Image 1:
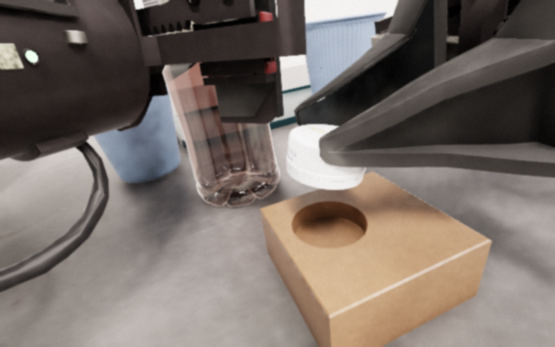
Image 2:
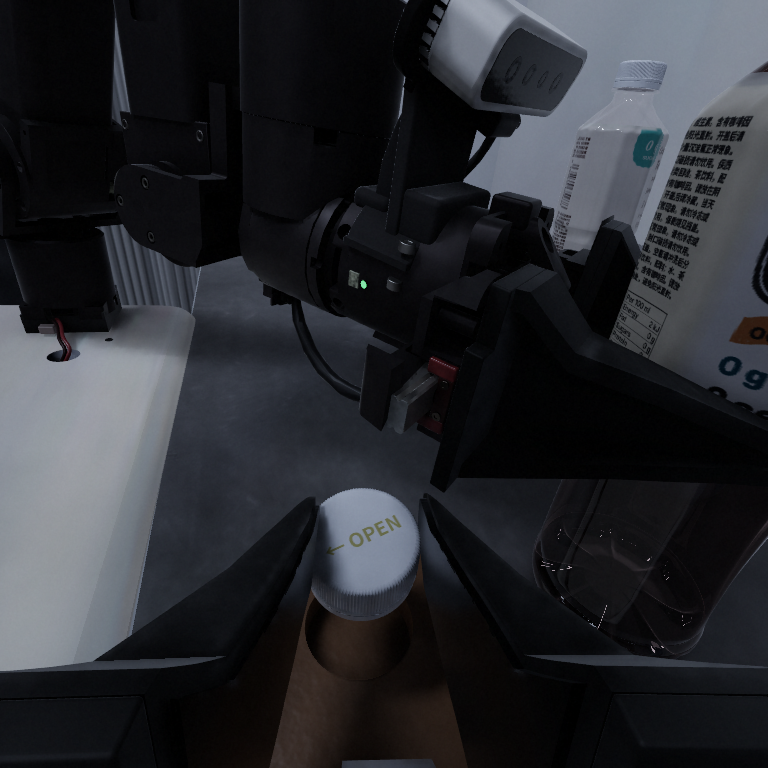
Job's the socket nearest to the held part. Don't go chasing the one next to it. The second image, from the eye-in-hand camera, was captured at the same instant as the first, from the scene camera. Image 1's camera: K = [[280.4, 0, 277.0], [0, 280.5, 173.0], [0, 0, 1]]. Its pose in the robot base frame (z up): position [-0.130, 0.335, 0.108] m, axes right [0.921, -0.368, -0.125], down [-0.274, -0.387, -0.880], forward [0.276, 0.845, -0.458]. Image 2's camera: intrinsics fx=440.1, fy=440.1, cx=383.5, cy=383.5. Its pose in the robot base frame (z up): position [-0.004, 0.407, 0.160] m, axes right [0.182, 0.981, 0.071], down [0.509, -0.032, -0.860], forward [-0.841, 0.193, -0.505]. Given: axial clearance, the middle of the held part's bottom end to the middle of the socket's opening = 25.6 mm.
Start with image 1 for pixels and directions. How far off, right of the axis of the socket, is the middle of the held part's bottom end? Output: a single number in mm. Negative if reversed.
-0.8

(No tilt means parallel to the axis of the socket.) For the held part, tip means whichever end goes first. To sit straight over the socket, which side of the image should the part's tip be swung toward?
Right

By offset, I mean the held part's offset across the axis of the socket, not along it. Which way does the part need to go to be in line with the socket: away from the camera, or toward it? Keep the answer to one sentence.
It needs to go away from the camera.

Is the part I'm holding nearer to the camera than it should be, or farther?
It's nearer than it should be.

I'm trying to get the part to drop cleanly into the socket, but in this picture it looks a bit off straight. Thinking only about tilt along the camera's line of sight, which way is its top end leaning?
Away from the camera

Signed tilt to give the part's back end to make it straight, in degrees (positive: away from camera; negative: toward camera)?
-3°
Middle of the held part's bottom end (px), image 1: [323, 171]
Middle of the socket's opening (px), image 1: [328, 222]
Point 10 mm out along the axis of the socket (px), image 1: [327, 203]
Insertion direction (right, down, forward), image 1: [0.13, 0.88, 0.46]
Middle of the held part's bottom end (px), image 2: [361, 563]
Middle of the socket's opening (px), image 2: [359, 621]
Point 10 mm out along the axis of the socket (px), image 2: [360, 601]
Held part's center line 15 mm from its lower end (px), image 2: [363, 535]
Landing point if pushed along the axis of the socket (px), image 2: [357, 618]
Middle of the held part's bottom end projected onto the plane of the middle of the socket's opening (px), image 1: [326, 223]
